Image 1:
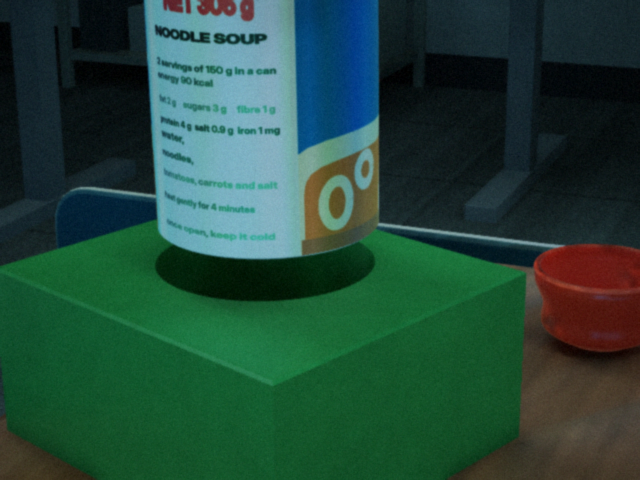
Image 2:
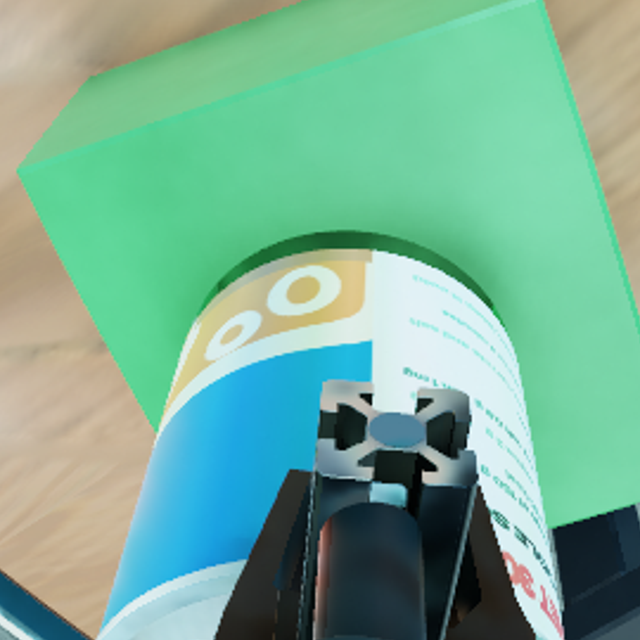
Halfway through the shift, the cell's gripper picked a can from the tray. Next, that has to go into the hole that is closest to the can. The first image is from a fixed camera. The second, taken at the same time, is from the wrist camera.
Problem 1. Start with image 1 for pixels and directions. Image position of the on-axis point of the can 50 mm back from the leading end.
[263, 51]
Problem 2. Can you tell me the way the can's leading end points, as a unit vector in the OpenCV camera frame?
[0.02, 0.94, 0.33]
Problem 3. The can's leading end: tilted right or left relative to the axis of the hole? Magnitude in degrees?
Right, 1°
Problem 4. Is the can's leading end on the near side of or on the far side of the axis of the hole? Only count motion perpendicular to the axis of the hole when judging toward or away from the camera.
Near side
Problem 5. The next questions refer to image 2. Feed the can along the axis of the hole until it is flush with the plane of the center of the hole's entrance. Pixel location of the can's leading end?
[351, 357]
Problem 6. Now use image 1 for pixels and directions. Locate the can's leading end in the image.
[268, 221]
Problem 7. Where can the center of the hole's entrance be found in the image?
[265, 260]
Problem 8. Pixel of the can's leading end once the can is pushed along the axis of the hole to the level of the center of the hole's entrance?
[269, 265]
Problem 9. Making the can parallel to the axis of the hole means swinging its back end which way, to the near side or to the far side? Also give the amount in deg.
0°
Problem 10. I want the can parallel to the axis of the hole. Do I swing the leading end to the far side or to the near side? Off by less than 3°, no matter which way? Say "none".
none
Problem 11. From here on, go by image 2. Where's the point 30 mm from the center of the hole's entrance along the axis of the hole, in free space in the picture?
[341, 470]
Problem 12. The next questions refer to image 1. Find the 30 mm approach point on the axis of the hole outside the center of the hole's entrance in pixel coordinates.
[263, 163]
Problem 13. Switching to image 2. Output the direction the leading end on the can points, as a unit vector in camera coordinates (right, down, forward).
[0.02, -0.33, 0.94]
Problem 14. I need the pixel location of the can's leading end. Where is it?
[348, 397]
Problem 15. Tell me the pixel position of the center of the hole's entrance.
[348, 374]
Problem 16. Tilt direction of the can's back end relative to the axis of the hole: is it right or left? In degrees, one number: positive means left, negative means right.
-1
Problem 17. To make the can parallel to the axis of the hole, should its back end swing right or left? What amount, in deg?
Left, 1°
